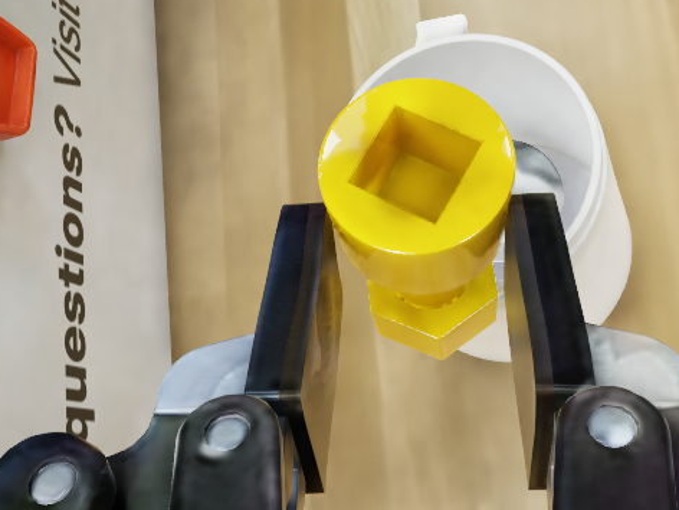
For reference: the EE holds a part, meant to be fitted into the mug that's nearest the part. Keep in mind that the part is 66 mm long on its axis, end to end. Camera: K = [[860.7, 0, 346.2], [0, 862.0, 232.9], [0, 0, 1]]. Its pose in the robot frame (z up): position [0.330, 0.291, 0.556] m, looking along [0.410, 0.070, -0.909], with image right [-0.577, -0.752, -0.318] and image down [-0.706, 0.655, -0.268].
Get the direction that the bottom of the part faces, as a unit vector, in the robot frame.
[0.05, 0.20, -0.98]
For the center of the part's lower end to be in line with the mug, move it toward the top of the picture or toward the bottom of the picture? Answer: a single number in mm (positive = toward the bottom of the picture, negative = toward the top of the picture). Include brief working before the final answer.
Bottom at (433, 296), mug at (457, 159)
Gap along the axis ≈ 3.8 mm
Pushed straight in, it lands at (437, 299)
Its miss has a component of 137.3 px toward the bottom of the picture
Scale that way ≈ 4.28 px/mm
Offset = 137.3 / 4.28 = 32.1 mm
Final answer: -32.1
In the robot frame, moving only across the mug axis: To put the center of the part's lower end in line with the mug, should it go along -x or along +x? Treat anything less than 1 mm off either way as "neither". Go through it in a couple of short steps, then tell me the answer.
Move right ≈ 5.6 mm, along [-0.61, -0.79, 0.00]
Move toward the bottom of the picture ≈ -32.1 mm, along [-0.79, 0.61, 0.00]
x: 5.6 × -0.61 + -32.1 × -0.79 = 21.9 mm
Final answer: +x
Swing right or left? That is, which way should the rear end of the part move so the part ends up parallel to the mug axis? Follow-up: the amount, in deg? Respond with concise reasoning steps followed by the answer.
Bottom at (433, 296)
50 mm back along its center line: (421, 206)
If it were straight, that would be at (364, 234)
The difference has a component of 56.3 px right
At about 5.96 px/mm, that's 56.3 / 5.96 = 9.4 mm
Its rear end leans asin(9.4 / 50) = 11° that way, so its bottom points left
Final answer: 11° left
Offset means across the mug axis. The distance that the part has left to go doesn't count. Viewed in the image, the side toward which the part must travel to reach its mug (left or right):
Right
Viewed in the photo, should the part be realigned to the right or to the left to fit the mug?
Right
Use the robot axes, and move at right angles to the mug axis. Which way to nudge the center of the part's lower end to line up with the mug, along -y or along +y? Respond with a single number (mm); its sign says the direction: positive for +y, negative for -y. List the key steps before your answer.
Move right ≈ 5.6 mm, along [-0.61, -0.79, 0.00]
Move toward the bottom of the picture ≈ -32.1 mm, along [-0.79, 0.61, 0.00]
y: 5.6 × -0.79 + -32.1 × 0.61 = -24.0 mm
Final answer: -24.0
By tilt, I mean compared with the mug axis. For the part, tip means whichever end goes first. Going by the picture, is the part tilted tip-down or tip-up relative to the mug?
tip-down
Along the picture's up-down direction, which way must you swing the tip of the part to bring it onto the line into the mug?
Upward
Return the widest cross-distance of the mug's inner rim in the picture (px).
264
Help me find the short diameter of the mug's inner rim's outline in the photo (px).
239
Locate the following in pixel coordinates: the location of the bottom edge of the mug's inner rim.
(462, 288)
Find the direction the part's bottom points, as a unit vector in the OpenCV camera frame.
[0.13, 0.36, 0.92]
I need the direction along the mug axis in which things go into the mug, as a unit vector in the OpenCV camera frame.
[0.32, 0.27, 0.91]
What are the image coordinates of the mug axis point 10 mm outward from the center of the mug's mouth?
(448, 144)
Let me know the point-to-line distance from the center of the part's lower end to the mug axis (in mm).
32.6
